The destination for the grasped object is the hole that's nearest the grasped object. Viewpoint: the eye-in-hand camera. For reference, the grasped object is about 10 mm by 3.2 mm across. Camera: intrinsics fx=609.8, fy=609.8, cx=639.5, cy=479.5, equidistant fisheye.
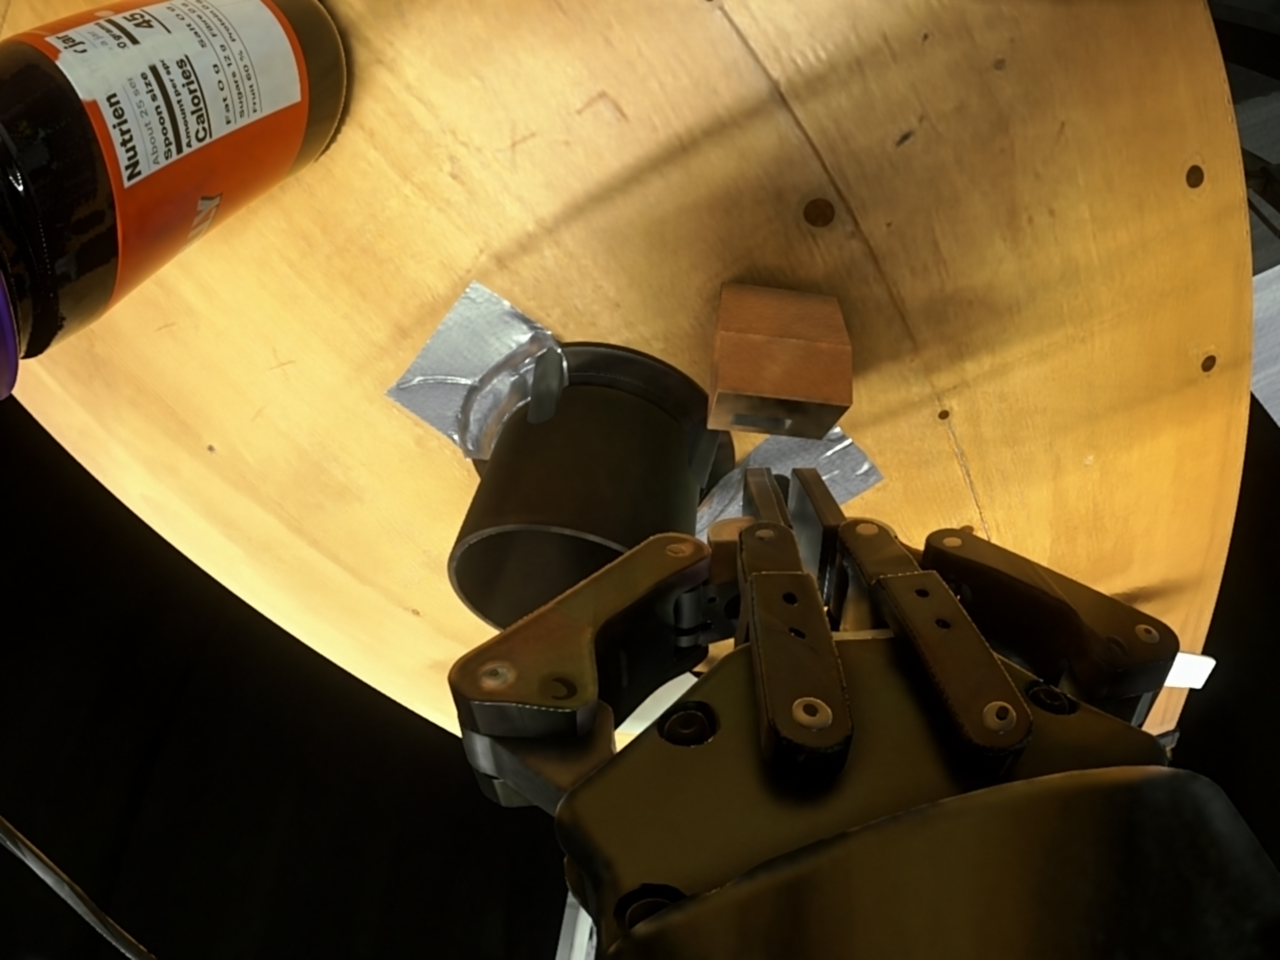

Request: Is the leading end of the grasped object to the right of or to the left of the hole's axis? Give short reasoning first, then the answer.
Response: Leading end at [775, 475], hole at [762, 422]
Gap along the axis ≈ 14.0 mm
Pushed straight in, it lands at [777, 429]
Its miss has a component of 15.6 px right
Scale that way ≈ 3.4 px/mm
Offset = 15.6 / 3.4 = 4.6 mm
=> right
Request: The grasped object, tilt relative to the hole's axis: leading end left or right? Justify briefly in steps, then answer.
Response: Leading end at [775, 475]
10 mm back along its center line: [777, 508]
If it were straight, that would be at [773, 508]
The difference has a component of 3.2 px right
At about 3.47 px/mm, that's 3.2 / 3.47 = 0.9 mm
Its rear end leans asin(0.9 / 10) = 5° that way, so its leading end points left
=> left
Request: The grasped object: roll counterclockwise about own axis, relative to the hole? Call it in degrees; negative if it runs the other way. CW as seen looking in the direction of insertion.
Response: 12
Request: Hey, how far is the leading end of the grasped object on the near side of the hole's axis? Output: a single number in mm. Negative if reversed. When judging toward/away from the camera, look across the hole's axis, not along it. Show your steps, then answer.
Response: Leading end at [775, 475], hole at [762, 422]
Gap along the axis ≈ 14.0 mm
Pushed straight in, it lands at [777, 429]
Its miss has a component of 6.5 px to the far side
Scale that way ≈ 1.13 px/mm
Offset = 6.5 / 1.13 = 5.8 mm
=> -5.8
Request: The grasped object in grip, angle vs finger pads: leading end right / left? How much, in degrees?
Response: Can't tell exactly from this view: somewhere between 12° left and 24° right. A closer look or another angle would help.
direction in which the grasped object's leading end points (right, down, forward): [0.01, -0.96, 0.27]
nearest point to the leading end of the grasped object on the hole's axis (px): [759, 469]
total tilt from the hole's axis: 5°
